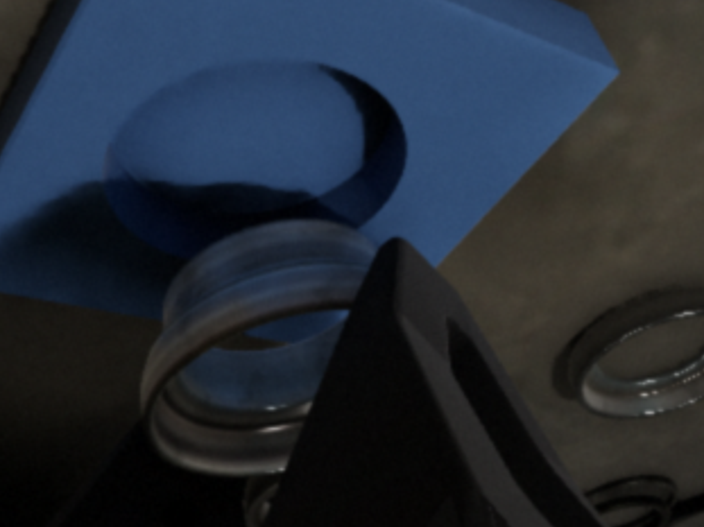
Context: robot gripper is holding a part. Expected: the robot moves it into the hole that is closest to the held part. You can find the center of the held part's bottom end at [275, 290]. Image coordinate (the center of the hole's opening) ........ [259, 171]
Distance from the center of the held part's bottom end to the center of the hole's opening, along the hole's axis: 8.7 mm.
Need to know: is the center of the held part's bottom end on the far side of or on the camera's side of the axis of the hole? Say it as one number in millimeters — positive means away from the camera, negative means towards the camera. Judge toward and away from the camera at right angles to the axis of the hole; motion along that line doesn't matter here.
17.6

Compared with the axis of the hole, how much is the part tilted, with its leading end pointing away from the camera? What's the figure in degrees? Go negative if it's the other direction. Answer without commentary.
0.3

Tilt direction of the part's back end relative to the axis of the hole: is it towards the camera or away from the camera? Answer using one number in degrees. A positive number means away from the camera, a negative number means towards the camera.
-0.3

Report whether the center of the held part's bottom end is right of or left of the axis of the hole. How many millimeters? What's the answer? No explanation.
right, 0.6 mm

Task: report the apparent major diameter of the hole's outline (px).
305 px

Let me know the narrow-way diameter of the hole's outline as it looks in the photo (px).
204 px

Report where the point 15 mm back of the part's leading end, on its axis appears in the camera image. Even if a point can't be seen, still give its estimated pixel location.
[294, 381]

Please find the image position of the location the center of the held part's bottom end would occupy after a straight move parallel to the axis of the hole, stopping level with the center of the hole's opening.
[270, 244]
